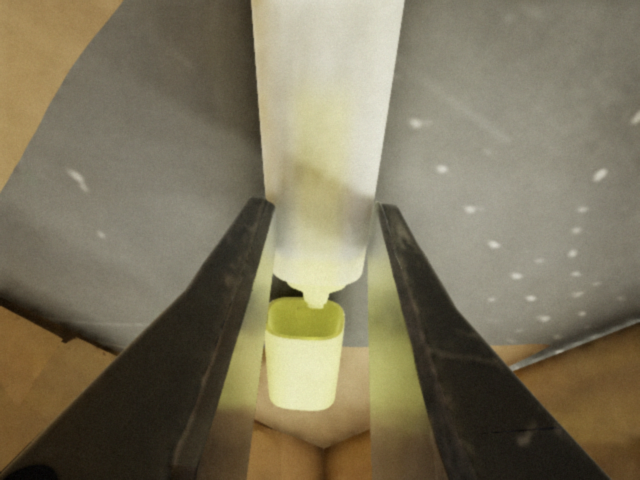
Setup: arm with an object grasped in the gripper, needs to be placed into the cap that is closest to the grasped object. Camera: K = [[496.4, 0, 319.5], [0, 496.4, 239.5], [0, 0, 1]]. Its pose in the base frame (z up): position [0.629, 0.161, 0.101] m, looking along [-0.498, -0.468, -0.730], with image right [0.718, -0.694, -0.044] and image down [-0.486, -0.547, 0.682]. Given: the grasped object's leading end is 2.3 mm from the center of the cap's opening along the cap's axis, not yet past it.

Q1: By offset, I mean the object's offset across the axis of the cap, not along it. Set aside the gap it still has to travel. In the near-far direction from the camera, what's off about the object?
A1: It's too far from the camera.
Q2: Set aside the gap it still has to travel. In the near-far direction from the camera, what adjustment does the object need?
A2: Move it nearer the camera.
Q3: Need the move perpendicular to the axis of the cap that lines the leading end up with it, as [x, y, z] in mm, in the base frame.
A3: [-2.2, 2.2, 2.5]
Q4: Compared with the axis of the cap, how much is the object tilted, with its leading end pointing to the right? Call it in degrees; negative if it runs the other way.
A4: +0.5
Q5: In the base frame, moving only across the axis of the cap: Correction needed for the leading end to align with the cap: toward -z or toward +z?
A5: +z
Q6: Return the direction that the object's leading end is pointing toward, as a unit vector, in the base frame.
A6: [-0.71, -0.69, -0.14]
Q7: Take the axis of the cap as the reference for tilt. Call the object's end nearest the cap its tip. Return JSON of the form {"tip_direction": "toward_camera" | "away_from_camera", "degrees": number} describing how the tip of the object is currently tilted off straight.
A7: {"tip_direction": "away_from_camera", "degrees": 8.1}
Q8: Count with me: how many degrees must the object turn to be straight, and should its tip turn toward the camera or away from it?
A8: 8.1 degrees, toward the camera.
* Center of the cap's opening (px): [304, 317]
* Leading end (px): [315, 306]
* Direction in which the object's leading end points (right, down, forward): [-0.03, 0.63, 0.78]
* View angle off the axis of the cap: 38.0°
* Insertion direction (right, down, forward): [-0.04, 0.73, 0.68]
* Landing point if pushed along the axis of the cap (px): [315, 311]
